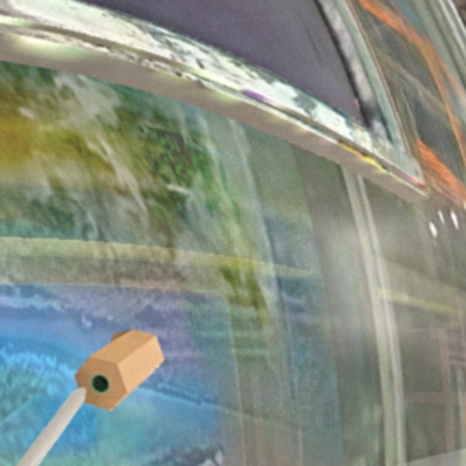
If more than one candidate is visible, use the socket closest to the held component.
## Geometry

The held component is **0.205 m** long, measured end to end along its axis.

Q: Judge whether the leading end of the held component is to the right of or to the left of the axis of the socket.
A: Left
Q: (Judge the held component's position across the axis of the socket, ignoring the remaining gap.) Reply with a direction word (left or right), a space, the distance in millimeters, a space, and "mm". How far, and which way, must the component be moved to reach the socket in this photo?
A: right 5 mm
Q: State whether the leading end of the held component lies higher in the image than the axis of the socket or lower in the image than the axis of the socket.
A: Lower
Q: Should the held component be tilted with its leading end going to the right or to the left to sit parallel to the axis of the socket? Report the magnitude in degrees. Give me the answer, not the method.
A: Right, 4°
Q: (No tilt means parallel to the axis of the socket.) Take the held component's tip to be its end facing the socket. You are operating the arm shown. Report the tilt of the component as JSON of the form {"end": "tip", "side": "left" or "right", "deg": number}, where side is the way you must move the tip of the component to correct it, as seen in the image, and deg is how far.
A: {"end": "tip", "side": "right", "deg": 4}
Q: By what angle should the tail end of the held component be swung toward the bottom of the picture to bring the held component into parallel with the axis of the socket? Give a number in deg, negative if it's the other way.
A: -12
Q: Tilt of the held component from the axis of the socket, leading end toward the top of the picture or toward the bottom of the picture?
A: Up
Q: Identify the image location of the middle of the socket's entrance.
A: (100, 383)
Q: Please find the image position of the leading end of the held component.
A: (83, 388)
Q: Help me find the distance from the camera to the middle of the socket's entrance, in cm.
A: 23.7 cm
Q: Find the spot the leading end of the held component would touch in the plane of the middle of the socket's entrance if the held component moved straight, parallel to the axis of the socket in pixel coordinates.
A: (86, 387)
